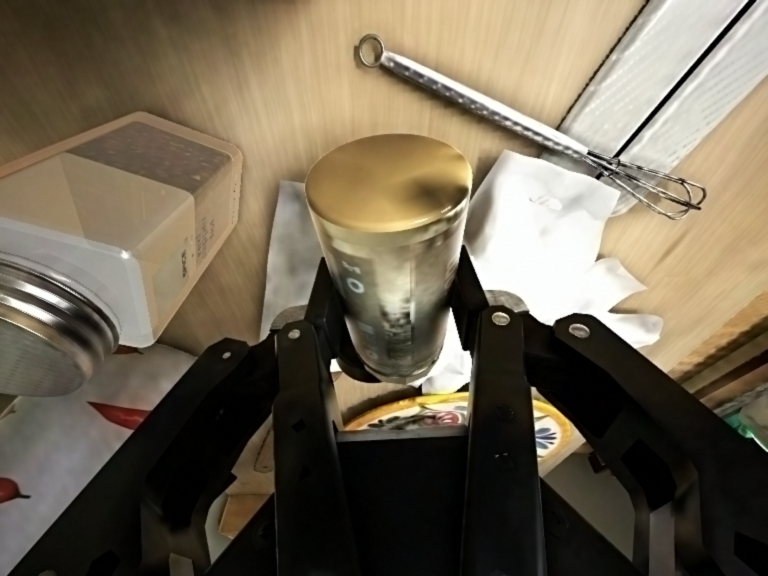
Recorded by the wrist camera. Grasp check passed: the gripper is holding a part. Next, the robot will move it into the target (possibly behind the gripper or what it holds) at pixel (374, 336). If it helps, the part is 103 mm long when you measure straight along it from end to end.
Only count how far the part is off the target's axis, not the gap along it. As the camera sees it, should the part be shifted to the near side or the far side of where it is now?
the far side
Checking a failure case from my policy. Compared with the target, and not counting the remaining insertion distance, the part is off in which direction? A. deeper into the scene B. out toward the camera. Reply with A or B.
B
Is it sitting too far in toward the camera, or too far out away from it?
Too far in toward the camera
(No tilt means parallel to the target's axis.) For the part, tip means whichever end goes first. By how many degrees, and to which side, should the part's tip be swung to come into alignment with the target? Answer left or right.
4 degrees, left
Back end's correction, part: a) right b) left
a
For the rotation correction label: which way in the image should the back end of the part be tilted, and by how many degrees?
Right, 4°
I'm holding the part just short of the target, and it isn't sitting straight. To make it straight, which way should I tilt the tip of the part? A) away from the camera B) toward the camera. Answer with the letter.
B
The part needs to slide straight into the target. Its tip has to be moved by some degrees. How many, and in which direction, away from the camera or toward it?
13 degrees, toward the camera.
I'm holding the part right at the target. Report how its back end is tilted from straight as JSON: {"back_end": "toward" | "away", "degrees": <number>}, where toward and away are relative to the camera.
{"back_end": "toward", "degrees": 13}
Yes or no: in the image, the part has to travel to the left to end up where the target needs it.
Yes
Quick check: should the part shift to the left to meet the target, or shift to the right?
It should shift to the left.
